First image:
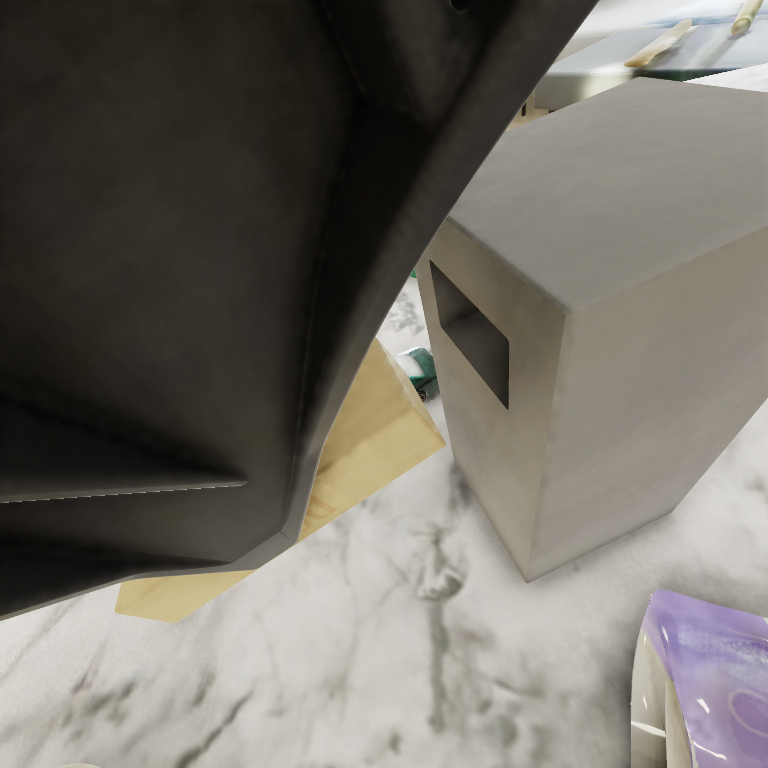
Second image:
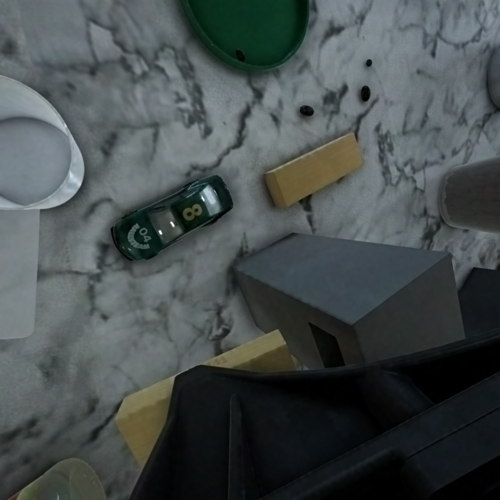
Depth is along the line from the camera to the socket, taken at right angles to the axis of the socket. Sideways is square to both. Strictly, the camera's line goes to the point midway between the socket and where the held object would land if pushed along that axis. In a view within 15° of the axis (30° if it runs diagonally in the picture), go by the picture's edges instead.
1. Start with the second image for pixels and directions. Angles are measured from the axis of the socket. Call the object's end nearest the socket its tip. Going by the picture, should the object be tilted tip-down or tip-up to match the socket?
tip-up
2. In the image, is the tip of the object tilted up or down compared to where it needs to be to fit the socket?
down
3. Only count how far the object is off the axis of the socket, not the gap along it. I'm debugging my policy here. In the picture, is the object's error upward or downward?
Upward
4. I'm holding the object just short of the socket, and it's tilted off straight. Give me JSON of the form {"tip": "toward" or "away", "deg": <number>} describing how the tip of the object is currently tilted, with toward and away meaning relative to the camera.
{"tip": "toward", "deg": 12}
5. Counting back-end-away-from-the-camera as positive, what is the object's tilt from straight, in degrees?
12 degrees
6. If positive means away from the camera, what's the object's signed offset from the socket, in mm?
+6.2 mm
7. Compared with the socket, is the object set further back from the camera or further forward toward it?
Further back
